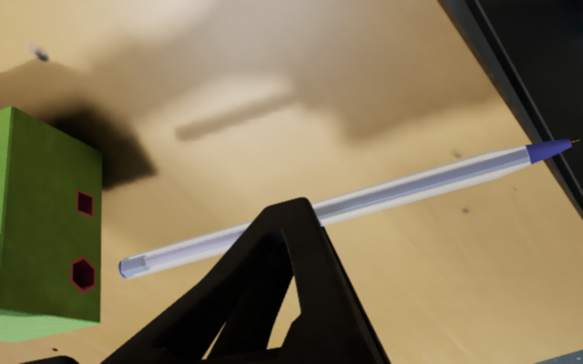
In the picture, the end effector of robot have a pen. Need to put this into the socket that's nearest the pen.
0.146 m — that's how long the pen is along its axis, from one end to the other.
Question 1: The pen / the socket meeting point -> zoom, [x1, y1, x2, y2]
[30, 184, 210, 364]
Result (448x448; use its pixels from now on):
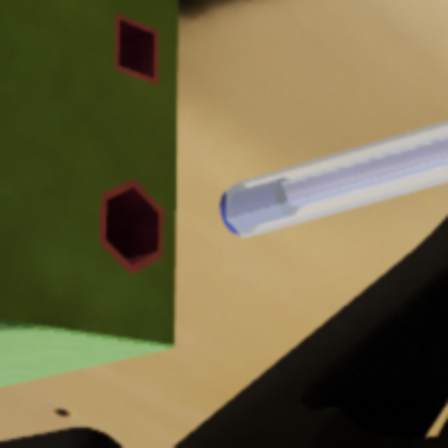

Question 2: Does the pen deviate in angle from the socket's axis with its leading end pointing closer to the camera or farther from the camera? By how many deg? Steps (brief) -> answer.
Leading end at (234, 214)
30 mm back along its center line: (418, 162)
If it were straight, that would be at (420, 166)
The difference has a component of 0.2 px closer to the camera
At about 3.88 px/mm, that's 0.2 / 3.88 = 0.1 mm
Its rear end leans asin(0.1 / 30) = 0° that way
=> 0°

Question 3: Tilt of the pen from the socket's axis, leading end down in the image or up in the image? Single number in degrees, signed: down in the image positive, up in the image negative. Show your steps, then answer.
Leading end at (234, 214)
30 mm back along its center line: (418, 162)
If it were straight, that would be at (420, 166)
The difference has a component of 4.1 px up in the image
At about 7.66 px/mm, that's 4.1 / 7.66 = 0.5 mm
Its rear end leans asin(0.5 / 30) = 1° that way, so its leading end points down in the image
=> 1

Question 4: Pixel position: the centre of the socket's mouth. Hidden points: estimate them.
(132, 226)

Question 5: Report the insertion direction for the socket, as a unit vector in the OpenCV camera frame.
[-0.91, 0.26, 0.33]

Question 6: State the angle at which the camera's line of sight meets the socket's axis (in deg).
49°

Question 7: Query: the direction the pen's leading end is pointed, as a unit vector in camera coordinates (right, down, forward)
[-0.90, 0.28, 0.33]

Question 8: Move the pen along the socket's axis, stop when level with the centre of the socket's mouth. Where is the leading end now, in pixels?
(128, 242)
